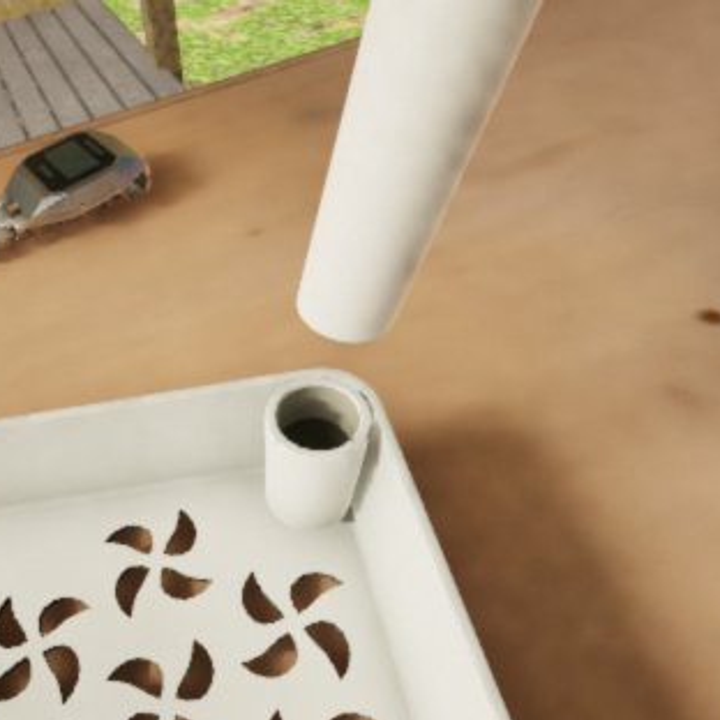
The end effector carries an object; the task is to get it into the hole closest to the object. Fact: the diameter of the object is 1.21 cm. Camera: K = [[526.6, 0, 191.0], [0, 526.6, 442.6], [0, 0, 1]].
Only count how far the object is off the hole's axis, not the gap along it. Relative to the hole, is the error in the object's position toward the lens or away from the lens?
Away from the lens
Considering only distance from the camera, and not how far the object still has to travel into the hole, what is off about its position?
It is too far from the camera
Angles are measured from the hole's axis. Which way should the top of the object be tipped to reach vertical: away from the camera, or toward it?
toward
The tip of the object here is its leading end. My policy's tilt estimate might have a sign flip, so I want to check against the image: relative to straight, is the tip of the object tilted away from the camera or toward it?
The tip is tilted toward the camera.
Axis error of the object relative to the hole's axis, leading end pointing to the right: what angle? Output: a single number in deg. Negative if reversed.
-8
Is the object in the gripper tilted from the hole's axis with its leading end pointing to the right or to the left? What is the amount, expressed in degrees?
Left, 8 deg
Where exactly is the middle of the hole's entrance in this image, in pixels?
(318, 415)
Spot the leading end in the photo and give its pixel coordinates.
(344, 309)
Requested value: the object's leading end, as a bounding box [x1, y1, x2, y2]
[296, 278, 393, 344]
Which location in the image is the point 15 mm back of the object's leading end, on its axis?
(384, 195)
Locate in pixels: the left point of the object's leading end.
(296, 300)
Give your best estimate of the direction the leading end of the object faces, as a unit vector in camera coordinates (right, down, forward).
[-0.03, 0.56, 0.82]
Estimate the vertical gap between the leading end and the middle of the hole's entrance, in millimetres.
19 mm
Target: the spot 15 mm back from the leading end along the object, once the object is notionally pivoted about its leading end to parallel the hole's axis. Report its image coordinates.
(362, 197)
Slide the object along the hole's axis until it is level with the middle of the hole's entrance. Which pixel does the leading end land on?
(329, 402)
